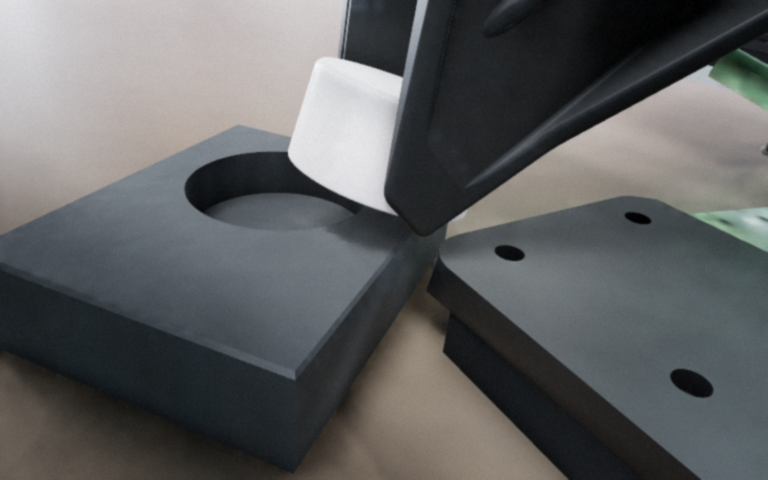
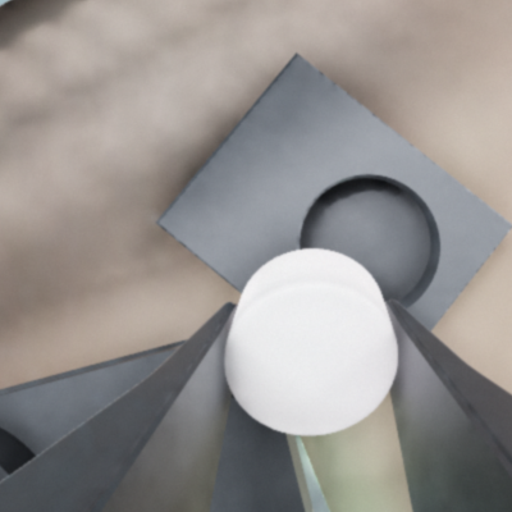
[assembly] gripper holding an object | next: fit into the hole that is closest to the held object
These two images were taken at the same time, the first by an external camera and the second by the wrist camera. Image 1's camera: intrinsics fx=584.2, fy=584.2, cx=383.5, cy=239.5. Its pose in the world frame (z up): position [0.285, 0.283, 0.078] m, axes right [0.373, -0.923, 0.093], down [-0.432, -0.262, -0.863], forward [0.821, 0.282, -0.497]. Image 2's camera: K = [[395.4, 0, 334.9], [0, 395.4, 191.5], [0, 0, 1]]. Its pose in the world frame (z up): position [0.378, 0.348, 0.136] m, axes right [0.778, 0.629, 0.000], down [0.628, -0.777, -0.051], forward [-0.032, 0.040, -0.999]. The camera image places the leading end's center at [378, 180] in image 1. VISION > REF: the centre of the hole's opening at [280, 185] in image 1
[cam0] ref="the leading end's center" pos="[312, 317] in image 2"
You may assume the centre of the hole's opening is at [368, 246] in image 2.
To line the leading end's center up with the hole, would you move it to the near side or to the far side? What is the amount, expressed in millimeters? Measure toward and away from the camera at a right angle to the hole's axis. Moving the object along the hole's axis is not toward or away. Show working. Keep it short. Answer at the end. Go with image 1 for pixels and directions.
Leading end at [378, 180], hole at [280, 185]
Gap along the axis ≈ 7.8 mm
Pushed straight in, it lands at [375, 213]
Its miss has a component of 22.2 px to the near side
Scale that way ≈ 1.99 px/mm
Offset = 22.2 / 1.99 = 11.2 mm
Answer: Far side, 11.2 mm
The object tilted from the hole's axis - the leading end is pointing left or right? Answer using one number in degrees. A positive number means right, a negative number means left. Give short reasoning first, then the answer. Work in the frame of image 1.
Leading end at [378, 180]
10 mm back along its center line: [394, 135]
If it were straight, that would be at [382, 135]
The difference has a component of 12.3 px right
At about 4.9 px/mm, that's 12.3 / 4.9 = 2.5 mm
Its back end leans asin(2.5 / 10) = 14° that way, so its leading end points left
Answer: -14
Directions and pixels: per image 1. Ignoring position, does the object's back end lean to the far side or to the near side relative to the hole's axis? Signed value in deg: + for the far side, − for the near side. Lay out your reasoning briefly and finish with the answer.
Leading end at [378, 180]
10 mm back along its center line: [394, 135]
If it were straight, that would be at [382, 135]
The difference has a component of 2.1 px to the far side
At about 1.75 px/mm, that's 2.1 / 1.75 = 1.2 mm
Its back end leans asin(1.2 / 10) = 7° that way, so its leading end points to the near side
Answer: 7
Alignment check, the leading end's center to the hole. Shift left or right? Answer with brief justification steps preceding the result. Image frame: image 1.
Leading end at [378, 180], hole at [280, 185]
Gap along the axis ≈ 7.8 mm
Pushed straight in, it lands at [375, 213]
Its miss has a component of 96.0 px right
Scale that way ≈ 4.5 px/mm
Offset = 96.0 / 4.5 = 21.3 mm
Answer: Left
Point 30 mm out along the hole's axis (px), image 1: [280, 52]
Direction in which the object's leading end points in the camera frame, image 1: [-0.33, 0.88, 0.35]
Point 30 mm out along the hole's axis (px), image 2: [379, 258]
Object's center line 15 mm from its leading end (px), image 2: [312, 351]
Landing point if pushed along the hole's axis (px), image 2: [313, 309]
